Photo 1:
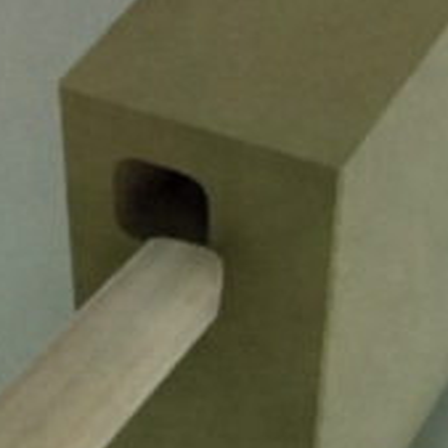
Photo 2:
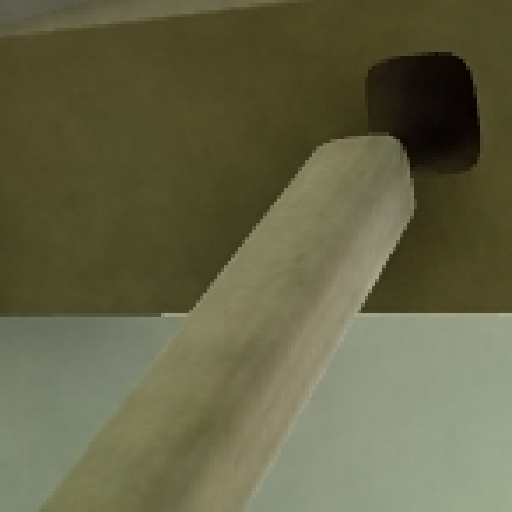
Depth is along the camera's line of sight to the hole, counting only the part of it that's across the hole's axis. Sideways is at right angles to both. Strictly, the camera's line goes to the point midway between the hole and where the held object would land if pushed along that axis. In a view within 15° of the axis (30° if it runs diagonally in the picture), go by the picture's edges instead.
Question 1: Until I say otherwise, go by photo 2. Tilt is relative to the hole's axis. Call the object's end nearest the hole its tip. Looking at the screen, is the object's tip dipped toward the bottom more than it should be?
No
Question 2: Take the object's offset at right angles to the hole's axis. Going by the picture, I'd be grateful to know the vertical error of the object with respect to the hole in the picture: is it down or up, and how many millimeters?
Down, 2.7 mm
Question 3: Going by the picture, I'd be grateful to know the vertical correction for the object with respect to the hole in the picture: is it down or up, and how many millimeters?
Up, 2.7 mm
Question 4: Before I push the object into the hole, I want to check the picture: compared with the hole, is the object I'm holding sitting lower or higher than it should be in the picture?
lower
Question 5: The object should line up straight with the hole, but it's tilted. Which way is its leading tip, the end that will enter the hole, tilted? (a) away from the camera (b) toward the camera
a
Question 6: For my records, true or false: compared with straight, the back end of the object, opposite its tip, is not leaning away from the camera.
True
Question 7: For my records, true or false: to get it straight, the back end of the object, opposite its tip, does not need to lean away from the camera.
False
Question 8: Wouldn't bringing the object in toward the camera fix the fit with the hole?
Yes
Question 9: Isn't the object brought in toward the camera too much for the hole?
No
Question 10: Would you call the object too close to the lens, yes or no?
No
